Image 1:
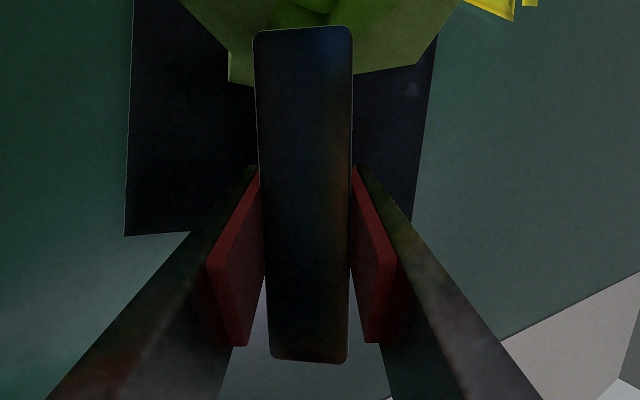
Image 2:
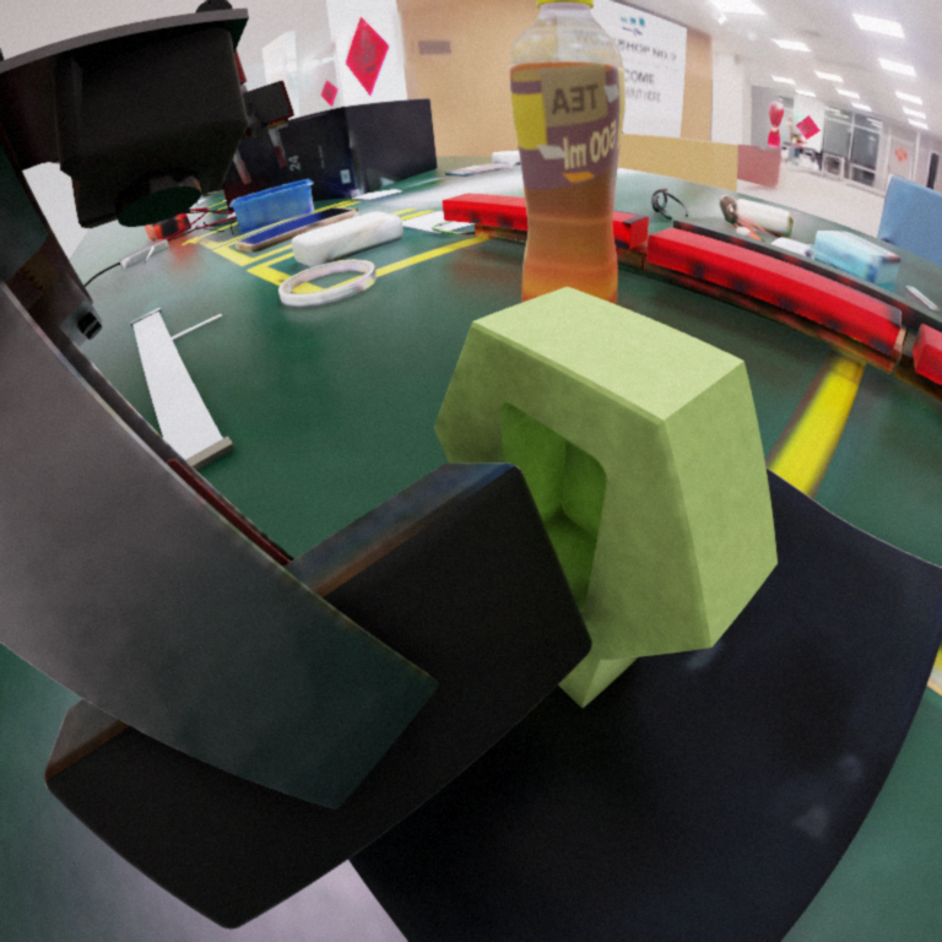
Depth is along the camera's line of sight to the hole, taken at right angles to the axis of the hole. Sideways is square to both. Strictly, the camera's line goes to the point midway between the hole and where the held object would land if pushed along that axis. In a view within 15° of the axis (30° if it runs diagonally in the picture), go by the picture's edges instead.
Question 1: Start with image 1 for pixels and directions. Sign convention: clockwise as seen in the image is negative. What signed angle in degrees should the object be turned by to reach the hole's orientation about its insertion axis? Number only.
-31
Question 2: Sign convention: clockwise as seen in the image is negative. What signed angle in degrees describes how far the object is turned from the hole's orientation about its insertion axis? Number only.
31
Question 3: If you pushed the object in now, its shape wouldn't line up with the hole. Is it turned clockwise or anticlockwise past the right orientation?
It's turned anticlockwise past it.
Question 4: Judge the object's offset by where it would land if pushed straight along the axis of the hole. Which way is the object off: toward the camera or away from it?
Away from the camera, 4.1 mm.
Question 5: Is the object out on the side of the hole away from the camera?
Yes
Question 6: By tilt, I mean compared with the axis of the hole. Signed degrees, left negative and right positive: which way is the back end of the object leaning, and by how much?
+5°
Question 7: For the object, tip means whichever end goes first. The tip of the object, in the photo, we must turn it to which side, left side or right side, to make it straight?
right
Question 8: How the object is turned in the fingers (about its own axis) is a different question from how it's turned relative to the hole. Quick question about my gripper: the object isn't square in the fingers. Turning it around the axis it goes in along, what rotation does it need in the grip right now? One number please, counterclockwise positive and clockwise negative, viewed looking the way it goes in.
-8°
